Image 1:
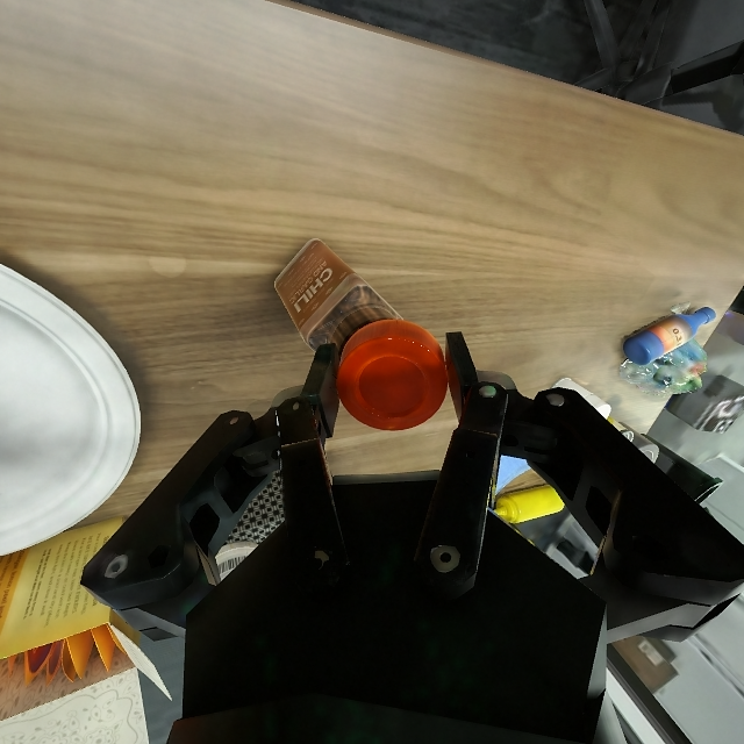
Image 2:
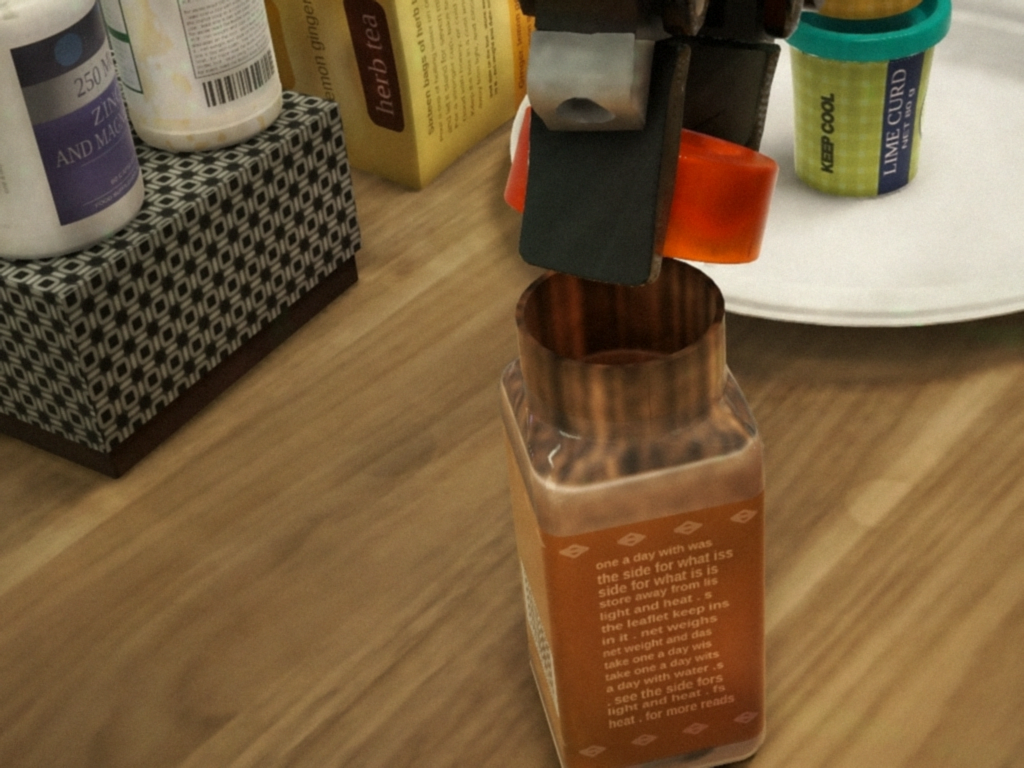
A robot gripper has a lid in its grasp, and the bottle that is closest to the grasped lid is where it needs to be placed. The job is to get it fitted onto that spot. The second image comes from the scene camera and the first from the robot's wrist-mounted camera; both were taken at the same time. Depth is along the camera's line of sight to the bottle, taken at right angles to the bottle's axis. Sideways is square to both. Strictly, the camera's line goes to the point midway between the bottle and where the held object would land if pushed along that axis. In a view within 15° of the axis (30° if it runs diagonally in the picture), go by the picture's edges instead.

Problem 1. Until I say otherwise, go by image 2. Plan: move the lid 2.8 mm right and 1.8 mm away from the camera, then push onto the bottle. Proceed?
Not yet. That move goes the wrong way. Tilt the lid's back end 17 degrees left and 22 degrees toward the camera, pivoting on its leading end. Shift the lid 2.8 mm left and 1.8 mm away from the camera. Then slide it straight on.
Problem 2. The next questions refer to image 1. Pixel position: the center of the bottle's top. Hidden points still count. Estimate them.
(375, 354)
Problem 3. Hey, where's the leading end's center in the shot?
(392, 367)
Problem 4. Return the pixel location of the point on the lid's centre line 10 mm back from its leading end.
(391, 379)
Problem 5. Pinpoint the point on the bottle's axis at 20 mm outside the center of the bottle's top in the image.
(393, 376)
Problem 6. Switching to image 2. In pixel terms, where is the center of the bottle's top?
(619, 308)
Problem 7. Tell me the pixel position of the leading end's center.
(630, 226)
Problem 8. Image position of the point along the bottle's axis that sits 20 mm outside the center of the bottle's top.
(613, 210)
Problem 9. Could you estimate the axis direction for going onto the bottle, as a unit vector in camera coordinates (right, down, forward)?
[0.09, 0.80, 0.59]
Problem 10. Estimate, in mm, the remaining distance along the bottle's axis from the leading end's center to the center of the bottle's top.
17.7 mm
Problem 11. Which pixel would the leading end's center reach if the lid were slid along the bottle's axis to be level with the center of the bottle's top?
(635, 312)
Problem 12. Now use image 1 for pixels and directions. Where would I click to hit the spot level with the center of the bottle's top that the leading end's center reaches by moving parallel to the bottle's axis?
(375, 348)
